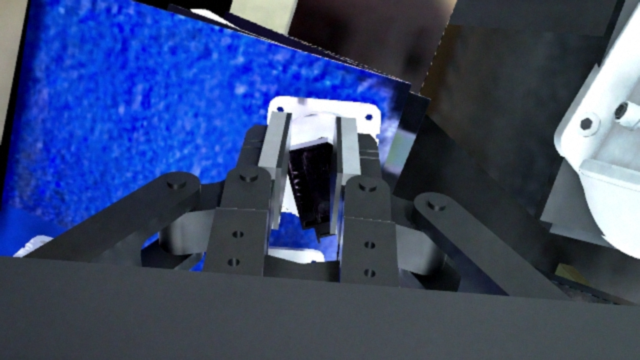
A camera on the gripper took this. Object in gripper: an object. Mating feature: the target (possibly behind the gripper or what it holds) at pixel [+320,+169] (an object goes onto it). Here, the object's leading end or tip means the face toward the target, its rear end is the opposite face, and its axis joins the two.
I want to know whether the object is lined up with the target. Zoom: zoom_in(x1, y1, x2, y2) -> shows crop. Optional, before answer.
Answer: zoom_in(220, 30, 440, 250)
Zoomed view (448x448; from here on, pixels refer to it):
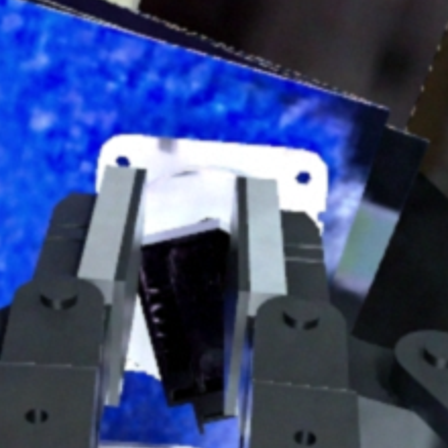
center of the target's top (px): (204, 283)
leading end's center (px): (201, 317)
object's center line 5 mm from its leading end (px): (201, 326)
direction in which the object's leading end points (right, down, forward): [0.00, -0.29, 0.96]
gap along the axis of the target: 11.3 mm
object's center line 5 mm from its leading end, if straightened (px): (200, 326)
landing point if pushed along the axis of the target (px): (201, 300)

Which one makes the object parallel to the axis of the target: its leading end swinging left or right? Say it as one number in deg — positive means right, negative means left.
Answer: 0.2

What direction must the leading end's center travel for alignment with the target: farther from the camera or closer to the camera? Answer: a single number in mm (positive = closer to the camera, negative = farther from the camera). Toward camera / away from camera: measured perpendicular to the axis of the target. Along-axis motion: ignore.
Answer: 3.1

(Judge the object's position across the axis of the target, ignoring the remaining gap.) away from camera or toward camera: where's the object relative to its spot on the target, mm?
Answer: away from camera, 3.1 mm
